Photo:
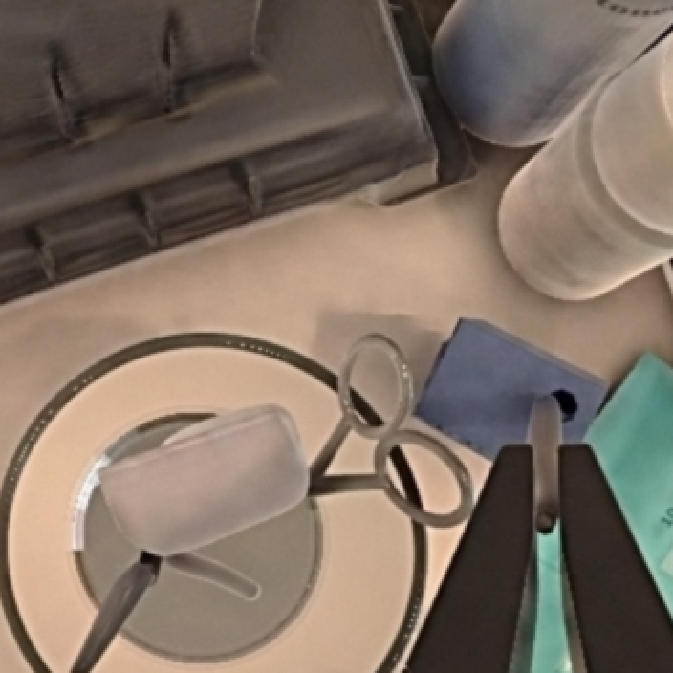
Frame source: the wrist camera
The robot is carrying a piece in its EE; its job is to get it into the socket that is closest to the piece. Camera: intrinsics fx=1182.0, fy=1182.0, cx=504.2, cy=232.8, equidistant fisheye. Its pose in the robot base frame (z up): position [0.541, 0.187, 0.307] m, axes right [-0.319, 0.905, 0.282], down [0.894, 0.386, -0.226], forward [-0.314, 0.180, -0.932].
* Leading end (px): [546, 406]
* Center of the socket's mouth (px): [561, 406]
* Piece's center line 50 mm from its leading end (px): [546, 447]
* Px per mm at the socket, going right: 4.9
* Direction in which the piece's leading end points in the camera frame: [0.03, 0.01, 1.00]
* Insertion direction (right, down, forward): [0.11, 0.09, 0.99]
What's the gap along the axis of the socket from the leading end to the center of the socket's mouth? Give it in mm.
Unclear when looking along the axis: probably 0 to 21 mm. A look from the side would settle it.
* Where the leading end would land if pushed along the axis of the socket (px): [547, 405]
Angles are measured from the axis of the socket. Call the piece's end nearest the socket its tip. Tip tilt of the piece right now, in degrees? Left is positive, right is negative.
+4°
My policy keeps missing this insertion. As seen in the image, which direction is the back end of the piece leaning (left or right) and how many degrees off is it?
Right, 4 degrees
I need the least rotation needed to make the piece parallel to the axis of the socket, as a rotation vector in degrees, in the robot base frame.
[5, -2, -2]
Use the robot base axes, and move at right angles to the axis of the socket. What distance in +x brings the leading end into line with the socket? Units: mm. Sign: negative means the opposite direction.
-0.7
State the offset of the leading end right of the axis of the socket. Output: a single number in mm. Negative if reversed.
-2.9
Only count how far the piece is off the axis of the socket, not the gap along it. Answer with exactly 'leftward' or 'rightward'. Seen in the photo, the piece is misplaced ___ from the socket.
leftward
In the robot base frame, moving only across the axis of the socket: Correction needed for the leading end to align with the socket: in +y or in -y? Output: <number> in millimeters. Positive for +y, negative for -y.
2.6
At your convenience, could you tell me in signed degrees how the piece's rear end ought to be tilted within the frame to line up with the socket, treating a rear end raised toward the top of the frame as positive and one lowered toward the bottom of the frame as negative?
+4°
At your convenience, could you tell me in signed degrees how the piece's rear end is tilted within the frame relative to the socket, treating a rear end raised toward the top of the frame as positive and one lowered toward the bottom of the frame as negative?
-4°
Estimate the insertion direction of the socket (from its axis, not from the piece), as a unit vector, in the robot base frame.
[-0.27, 0.31, -0.91]
